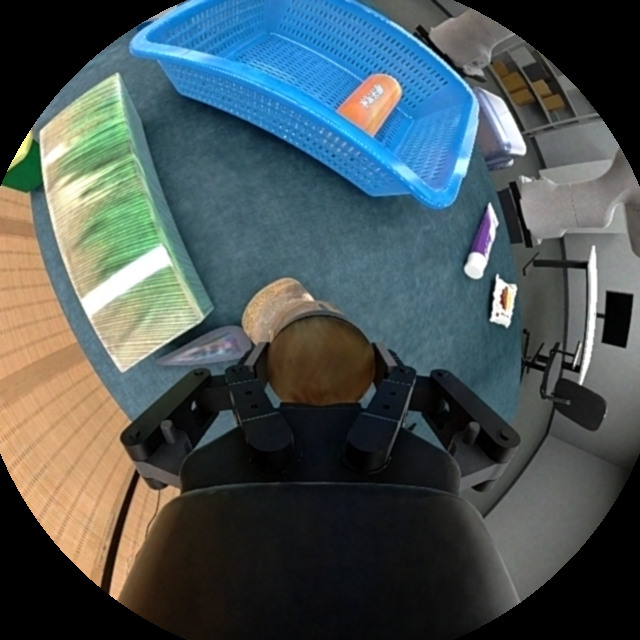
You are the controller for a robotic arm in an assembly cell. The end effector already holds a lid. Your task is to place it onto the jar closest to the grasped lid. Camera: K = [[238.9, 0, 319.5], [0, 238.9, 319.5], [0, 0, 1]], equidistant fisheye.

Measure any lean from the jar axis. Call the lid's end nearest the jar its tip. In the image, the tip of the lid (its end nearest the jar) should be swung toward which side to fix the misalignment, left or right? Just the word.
left

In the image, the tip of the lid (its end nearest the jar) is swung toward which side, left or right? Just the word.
right

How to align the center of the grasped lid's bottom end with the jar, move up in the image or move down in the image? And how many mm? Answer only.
Up, 7.8 mm

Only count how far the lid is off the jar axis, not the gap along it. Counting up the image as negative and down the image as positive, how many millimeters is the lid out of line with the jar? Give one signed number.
+7.8 mm
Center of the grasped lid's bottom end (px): (320, 359)
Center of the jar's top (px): (314, 343)
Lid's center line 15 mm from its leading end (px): (320, 368)
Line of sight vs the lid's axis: 22 deg
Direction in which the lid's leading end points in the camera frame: [0.01, -0.21, 0.98]
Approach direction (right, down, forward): [-0.34, -0.14, 0.93]
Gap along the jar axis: 13.2 mm
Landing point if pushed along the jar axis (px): (314, 354)
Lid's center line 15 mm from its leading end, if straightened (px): (329, 366)
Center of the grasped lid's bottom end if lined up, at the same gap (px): (320, 347)
